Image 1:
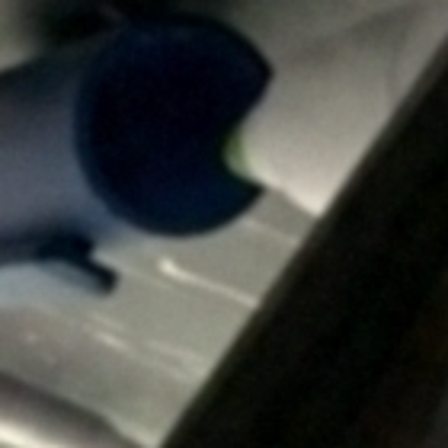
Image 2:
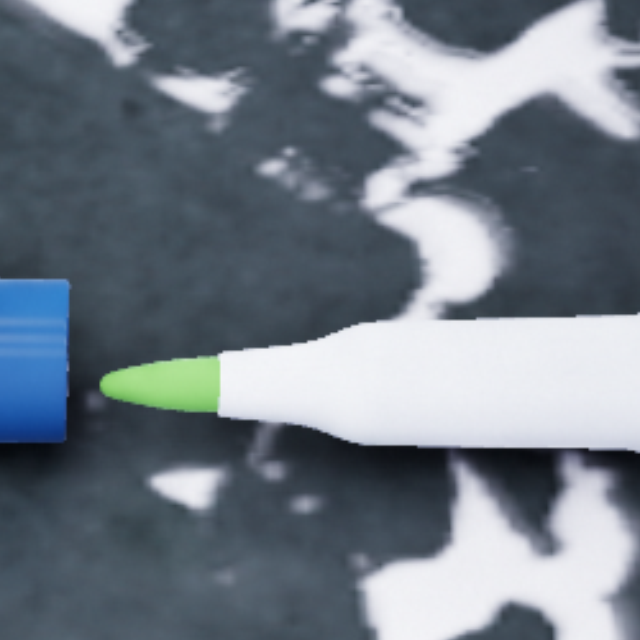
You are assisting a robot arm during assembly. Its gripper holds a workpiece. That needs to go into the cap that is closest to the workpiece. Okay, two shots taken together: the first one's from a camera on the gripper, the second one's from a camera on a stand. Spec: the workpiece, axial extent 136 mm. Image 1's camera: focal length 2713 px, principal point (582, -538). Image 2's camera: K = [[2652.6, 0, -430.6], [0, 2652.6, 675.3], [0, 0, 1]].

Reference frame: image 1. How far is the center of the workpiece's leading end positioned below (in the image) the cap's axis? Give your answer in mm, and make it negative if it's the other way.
+1.9
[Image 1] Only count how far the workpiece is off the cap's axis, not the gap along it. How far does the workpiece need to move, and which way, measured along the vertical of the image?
1.9 mm toward the top
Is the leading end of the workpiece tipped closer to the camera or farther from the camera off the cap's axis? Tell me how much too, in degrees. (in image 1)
Farther, 1 deg
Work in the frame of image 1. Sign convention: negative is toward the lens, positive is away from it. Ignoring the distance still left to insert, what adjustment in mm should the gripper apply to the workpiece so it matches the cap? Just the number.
-1.8
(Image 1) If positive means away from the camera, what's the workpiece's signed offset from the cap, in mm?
+1.8 mm
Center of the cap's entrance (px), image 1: (182, 124)
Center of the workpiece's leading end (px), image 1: (238, 152)
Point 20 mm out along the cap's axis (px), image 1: (312, 90)
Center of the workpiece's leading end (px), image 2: (100, 385)
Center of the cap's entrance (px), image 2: (67, 361)
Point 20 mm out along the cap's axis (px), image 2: (377, 361)
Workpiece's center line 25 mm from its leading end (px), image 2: (495, 382)
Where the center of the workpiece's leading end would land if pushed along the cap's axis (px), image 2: (66, 385)
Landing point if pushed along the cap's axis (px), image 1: (225, 155)
